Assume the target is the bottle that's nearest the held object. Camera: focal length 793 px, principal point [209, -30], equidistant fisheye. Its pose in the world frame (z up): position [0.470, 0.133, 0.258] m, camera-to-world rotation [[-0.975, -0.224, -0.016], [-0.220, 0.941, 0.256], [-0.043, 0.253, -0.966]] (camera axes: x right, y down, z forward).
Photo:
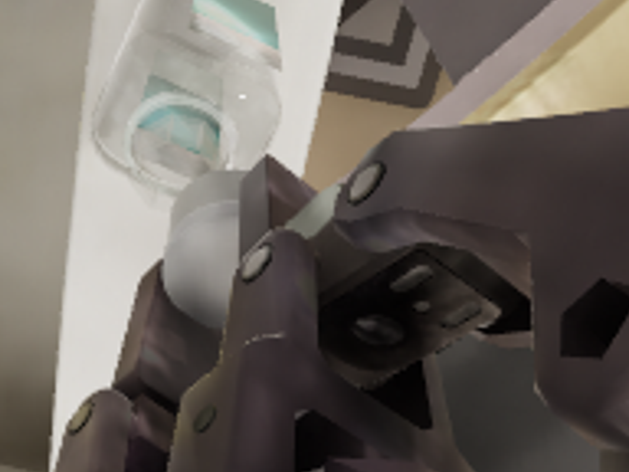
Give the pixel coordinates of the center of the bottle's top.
[175, 177]
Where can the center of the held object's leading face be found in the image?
[231, 223]
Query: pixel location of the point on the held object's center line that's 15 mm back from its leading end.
[231, 264]
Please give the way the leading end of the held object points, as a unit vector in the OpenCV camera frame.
[0.02, -0.18, 0.98]
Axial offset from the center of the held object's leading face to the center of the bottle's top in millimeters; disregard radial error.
8.8 mm
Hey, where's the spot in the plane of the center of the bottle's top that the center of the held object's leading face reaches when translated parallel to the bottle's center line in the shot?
[232, 199]
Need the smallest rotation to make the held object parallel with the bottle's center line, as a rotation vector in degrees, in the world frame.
[-5, 0, 0]
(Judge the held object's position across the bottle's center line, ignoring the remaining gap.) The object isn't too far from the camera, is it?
Yes, it is.
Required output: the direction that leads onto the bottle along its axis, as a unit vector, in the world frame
[0.00, 0.00, -1.00]
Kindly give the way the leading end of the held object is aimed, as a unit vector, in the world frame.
[0.00, 0.08, -1.00]
